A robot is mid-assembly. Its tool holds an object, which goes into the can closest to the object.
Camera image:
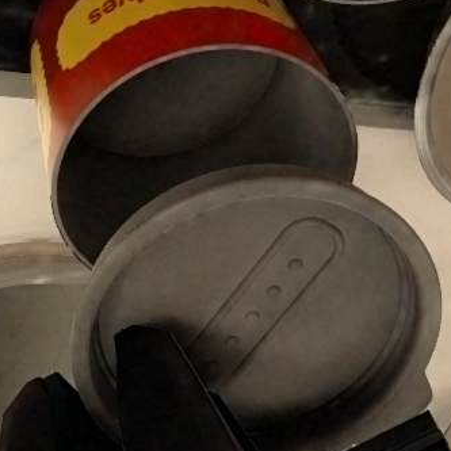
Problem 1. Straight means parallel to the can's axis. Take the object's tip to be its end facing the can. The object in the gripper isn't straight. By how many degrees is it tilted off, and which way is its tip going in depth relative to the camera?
11°, tip away from the camera

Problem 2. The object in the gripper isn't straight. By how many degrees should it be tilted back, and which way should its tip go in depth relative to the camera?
11°, tip toward the camera

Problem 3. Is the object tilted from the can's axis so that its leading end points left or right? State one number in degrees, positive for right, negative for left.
+2

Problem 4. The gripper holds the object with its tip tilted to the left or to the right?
The tip is tilted to the right.

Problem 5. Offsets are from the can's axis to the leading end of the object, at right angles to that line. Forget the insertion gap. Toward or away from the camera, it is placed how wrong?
Too far away from the camera
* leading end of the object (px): (250, 311)
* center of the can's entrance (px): (209, 184)
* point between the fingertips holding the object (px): (117, 383)
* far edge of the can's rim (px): (245, 280)
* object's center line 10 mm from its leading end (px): (261, 345)
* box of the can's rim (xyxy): [56, 48, 351, 292]
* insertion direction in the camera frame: [-0.25, -0.68, 0.69]
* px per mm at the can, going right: 4.8
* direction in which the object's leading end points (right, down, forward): [-0.17, -0.55, 0.82]
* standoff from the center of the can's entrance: 33.8 mm
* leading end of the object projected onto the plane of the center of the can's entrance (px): (208, 197)
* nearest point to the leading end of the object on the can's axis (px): (252, 298)
